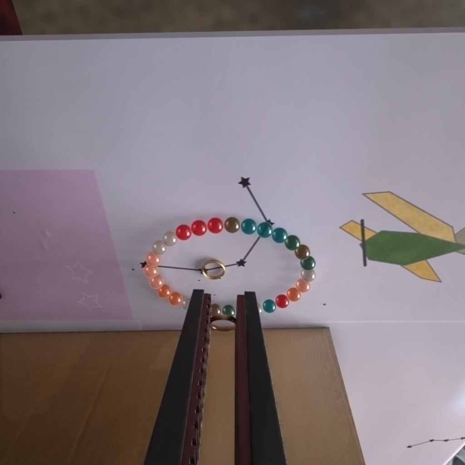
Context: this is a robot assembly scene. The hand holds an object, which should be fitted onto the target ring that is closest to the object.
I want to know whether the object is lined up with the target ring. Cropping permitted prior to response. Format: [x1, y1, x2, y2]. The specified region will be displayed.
[170, 250, 280, 360]
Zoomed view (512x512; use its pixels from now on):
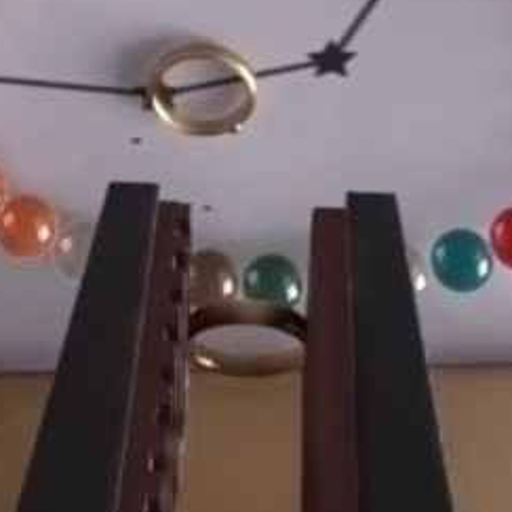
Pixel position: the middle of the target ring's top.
(204, 99)
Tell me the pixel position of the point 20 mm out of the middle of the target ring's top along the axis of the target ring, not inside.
(194, 228)
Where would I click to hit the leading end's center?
(243, 328)
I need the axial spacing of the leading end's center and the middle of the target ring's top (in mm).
32.5 mm
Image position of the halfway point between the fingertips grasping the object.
(248, 305)
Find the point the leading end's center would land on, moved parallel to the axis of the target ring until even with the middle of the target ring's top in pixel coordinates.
(251, 101)
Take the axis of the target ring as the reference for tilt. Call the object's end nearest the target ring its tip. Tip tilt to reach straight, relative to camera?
16° away from the camera.
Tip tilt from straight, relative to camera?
16° toward the camera.
